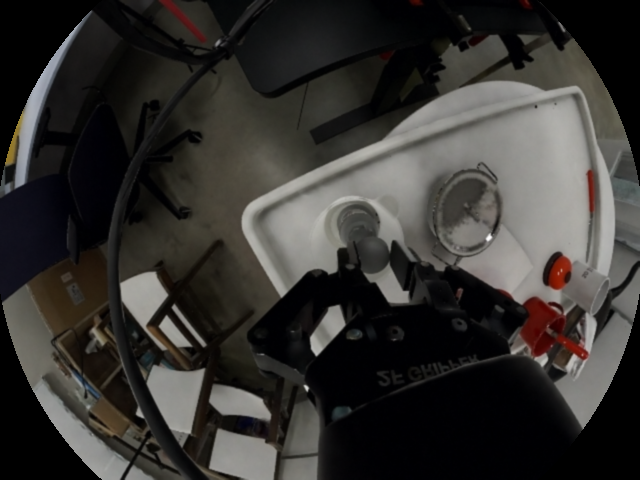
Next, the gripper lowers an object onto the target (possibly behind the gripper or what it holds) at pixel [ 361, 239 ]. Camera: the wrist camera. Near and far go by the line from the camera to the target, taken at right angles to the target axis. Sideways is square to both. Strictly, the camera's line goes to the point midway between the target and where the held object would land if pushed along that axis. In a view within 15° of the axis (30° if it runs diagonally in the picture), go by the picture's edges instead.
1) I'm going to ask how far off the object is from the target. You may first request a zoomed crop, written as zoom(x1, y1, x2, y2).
zoom(300, 210, 400, 310)
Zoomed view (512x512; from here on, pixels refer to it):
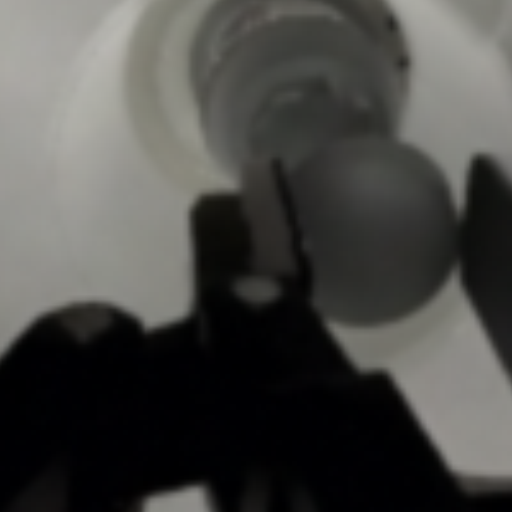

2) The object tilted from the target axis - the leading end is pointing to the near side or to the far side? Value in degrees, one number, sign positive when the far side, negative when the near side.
-7

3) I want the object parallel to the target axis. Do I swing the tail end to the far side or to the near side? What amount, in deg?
7 deg to the near side

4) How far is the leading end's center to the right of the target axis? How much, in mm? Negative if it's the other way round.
3

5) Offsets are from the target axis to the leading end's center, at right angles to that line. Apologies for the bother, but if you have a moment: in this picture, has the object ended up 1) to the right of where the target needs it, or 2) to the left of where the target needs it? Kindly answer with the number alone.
1

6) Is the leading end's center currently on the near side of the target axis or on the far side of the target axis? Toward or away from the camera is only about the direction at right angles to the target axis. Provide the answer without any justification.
far side

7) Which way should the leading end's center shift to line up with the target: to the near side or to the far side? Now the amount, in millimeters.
6 mm to the near side

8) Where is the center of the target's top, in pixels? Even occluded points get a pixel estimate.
[314, 150]

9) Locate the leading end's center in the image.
[362, 225]

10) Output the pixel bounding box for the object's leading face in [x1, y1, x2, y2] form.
[267, 136, 454, 308]

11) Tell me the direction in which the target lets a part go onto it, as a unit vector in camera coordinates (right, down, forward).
[0.08, -0.29, 0.95]

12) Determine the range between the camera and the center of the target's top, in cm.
20.0 cm

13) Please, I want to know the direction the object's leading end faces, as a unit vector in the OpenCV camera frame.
[0.02, -0.39, 0.92]

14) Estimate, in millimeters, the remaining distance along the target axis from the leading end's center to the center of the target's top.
Unclear at this size: about 23 to 44 mm. A closer look would settle it.

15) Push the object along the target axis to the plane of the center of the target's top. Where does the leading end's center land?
[343, 174]

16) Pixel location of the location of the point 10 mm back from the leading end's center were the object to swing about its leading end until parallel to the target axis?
[371, 249]

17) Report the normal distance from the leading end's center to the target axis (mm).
7
